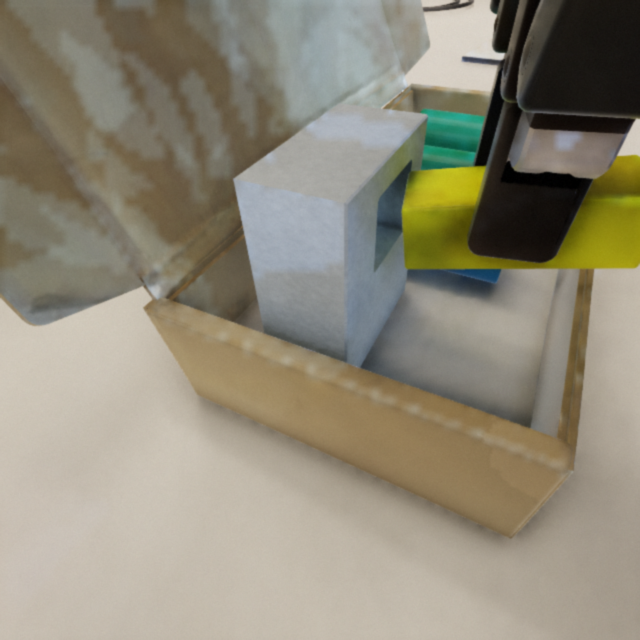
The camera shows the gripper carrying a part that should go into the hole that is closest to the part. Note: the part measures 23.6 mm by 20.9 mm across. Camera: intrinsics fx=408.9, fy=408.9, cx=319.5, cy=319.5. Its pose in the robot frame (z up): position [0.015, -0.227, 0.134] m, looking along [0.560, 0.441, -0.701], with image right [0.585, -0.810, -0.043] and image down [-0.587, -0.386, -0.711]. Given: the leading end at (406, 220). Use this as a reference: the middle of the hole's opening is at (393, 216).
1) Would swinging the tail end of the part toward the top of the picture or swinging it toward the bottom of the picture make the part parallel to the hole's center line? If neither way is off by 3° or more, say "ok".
Down
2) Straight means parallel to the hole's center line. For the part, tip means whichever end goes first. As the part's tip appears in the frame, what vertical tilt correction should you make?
Tip tilted up
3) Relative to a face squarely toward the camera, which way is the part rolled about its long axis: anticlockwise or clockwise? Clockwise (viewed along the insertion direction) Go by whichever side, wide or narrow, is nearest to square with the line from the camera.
Anticlockwise
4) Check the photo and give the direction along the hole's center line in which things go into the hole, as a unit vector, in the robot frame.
[-0.14, 0.99, 0.00]
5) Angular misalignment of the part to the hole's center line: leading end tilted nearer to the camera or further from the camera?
Nearer
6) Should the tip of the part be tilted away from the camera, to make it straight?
Yes
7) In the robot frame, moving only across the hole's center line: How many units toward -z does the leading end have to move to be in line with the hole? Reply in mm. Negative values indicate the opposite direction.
-0.3
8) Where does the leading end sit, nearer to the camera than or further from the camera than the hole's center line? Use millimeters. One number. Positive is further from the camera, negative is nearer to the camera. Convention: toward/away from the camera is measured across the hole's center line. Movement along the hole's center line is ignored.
0.1
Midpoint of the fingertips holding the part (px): (506, 223)
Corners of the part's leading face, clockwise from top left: (408, 169), (410, 228), (404, 270), (400, 209)
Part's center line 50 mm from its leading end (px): (594, 212)
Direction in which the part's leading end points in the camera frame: [-0.95, -0.03, 0.30]
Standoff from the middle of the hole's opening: 4.4 mm
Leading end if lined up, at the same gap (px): (406, 219)
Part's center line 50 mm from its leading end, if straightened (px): (588, 260)
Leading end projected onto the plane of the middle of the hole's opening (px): (392, 217)
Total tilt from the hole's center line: 16°
